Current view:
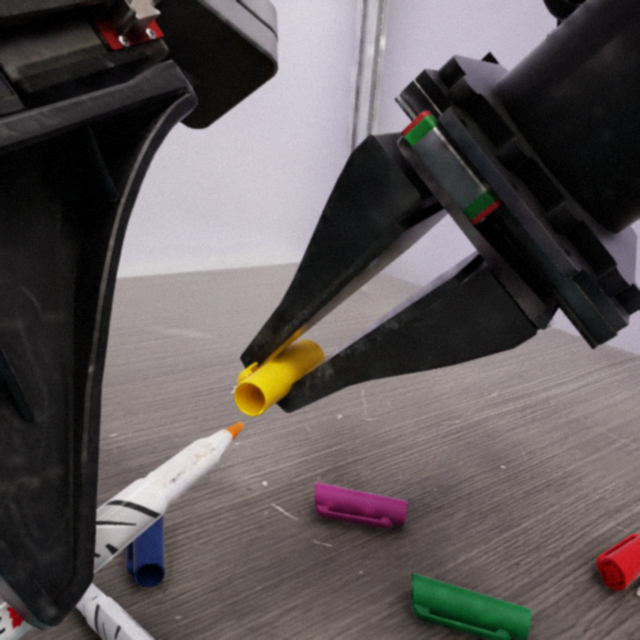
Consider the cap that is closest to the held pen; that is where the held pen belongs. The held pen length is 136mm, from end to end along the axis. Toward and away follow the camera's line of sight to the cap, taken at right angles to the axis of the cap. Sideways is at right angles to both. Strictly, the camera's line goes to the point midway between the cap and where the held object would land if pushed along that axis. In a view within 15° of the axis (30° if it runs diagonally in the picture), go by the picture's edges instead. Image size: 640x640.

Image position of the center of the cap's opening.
(250, 399)
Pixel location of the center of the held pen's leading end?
(242, 424)
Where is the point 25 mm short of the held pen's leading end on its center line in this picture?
(182, 471)
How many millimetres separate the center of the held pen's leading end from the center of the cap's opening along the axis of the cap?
8.5 mm
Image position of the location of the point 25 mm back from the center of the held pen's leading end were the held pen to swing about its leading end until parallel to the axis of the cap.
(190, 465)
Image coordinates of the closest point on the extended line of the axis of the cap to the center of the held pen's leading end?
(235, 410)
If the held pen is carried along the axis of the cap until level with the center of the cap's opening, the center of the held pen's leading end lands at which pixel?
(256, 412)
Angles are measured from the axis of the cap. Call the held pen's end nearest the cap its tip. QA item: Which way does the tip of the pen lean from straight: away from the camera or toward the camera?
The tip leans 8° toward the camera.
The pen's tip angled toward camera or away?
toward
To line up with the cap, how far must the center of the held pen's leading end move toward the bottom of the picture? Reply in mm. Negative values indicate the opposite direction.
-4.1
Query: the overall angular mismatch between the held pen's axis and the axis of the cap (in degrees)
8
